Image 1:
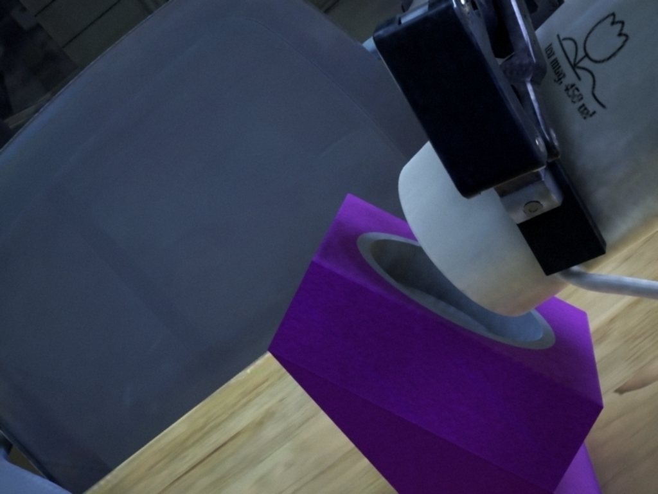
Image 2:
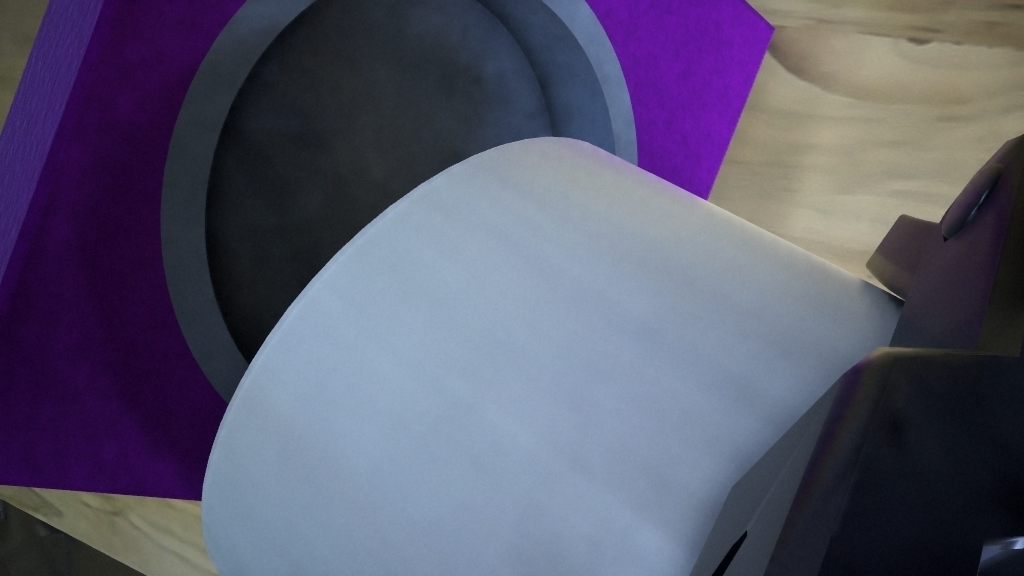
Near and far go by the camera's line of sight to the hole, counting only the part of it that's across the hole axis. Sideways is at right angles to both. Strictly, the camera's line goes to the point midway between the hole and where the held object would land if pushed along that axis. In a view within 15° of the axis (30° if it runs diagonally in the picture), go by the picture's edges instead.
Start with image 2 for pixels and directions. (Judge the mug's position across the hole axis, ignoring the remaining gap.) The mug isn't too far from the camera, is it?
No, it isn't.
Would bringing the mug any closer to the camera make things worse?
Yes
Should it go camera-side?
No.
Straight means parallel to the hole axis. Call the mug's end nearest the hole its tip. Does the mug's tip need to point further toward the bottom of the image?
Yes
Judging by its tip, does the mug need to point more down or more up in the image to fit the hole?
down
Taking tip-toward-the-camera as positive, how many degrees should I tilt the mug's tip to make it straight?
-21.2 degrees
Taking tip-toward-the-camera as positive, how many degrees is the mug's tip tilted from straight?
21.2 degrees
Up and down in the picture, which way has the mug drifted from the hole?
Down
